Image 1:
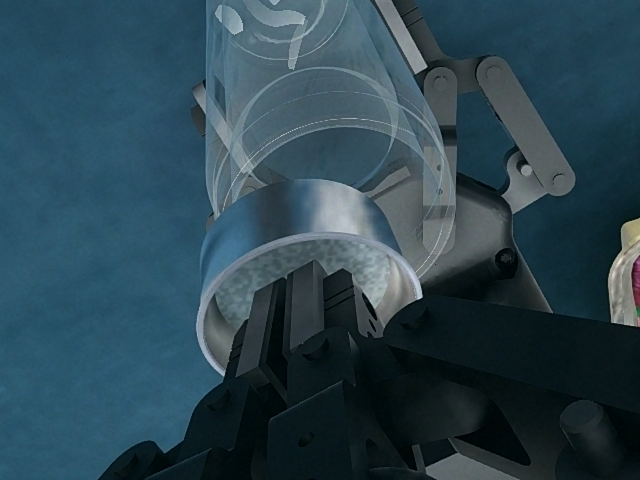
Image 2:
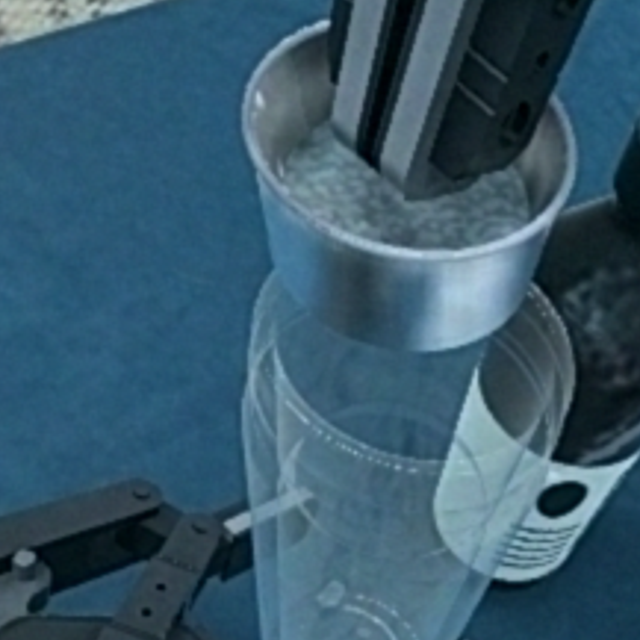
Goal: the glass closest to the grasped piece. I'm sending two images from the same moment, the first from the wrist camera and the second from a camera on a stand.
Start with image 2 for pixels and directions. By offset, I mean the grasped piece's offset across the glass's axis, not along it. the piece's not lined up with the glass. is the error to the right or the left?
to the left
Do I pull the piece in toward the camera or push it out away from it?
Pull it in toward the camera, 10 mm.
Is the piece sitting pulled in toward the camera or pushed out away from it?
Pushed out away from the camera, 10 mm.
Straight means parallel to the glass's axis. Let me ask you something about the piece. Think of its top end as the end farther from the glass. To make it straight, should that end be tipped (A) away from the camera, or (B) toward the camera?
A
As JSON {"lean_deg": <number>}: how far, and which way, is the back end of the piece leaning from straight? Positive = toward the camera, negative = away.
{"lean_deg": 5}
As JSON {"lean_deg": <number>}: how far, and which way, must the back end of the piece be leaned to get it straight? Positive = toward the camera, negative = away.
{"lean_deg": -5}
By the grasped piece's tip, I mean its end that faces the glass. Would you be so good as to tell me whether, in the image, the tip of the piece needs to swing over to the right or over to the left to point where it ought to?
It needs to swing 3° over to the left.
